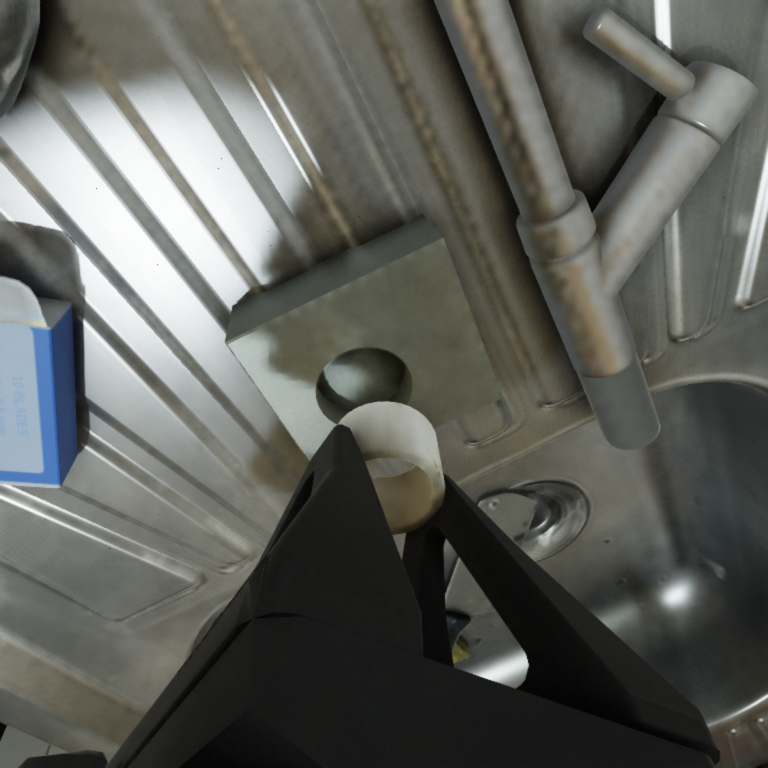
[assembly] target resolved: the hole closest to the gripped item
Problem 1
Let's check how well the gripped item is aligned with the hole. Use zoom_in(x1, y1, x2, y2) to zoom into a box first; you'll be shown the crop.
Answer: zoom_in(260, 300, 500, 540)
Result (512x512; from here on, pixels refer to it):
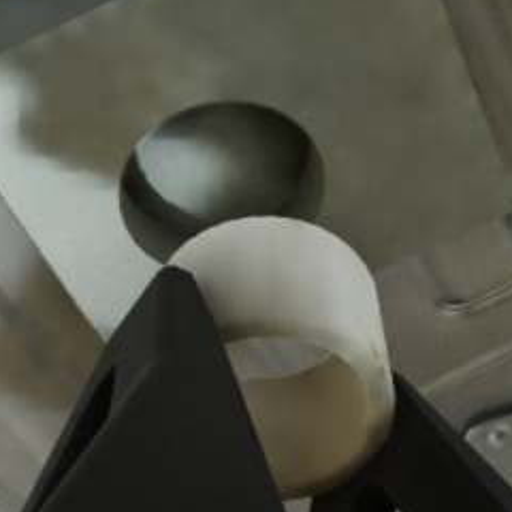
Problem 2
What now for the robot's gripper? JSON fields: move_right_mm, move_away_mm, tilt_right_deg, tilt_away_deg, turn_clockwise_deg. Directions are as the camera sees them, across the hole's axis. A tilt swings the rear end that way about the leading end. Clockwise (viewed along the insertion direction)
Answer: {"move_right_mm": -1.8, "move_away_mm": -0.5, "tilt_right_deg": 7, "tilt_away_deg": 1, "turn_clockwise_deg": 0}
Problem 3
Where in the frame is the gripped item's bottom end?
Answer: x=263, y=306
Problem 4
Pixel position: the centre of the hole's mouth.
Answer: x=223, y=193
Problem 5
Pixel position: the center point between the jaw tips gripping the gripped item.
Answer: x=259, y=353
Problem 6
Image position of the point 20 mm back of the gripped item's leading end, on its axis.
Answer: x=268, y=416
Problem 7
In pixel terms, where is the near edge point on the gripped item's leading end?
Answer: x=242, y=215
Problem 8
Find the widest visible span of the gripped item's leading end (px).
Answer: 225 px
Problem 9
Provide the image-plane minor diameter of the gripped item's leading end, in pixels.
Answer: 176 px
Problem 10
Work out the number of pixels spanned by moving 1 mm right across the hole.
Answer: 6.6
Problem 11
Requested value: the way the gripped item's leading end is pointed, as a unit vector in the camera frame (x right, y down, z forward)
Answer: [-0.03, -0.54, 0.84]
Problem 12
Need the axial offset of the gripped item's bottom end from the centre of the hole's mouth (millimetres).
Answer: 28 mm
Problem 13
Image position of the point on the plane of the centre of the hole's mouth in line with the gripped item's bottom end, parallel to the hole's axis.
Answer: x=235, y=192
